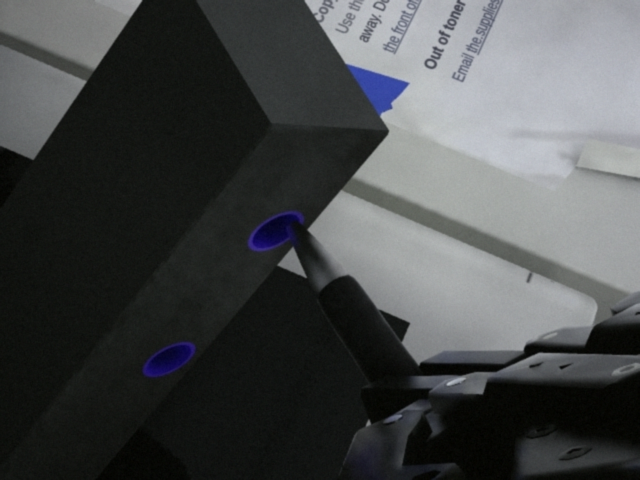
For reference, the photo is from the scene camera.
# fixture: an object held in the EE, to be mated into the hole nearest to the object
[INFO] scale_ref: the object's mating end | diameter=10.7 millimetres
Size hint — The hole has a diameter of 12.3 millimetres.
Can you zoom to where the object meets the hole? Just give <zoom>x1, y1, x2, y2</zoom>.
<zoom>160, 140, 400, 380</zoom>
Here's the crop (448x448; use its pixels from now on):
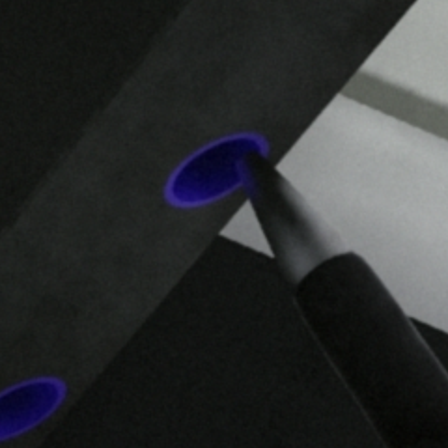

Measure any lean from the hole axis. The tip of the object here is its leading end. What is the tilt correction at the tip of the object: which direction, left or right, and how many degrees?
Right, 3°

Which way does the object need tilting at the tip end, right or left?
Right

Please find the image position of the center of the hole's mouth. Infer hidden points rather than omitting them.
(216, 170)

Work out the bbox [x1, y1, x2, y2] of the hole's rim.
[172, 138, 260, 201]

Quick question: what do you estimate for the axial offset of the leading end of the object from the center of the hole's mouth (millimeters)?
2.8 mm

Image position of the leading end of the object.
(247, 159)

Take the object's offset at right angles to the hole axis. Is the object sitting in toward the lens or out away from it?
in

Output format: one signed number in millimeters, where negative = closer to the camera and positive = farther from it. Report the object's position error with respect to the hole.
-3.9

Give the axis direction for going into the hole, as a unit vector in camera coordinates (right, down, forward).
[-0.46, -0.77, 0.44]

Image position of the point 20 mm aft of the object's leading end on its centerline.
(331, 283)

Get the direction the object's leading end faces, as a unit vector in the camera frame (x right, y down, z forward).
[-0.51, -0.75, 0.41]

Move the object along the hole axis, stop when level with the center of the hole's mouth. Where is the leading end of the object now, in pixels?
(236, 141)
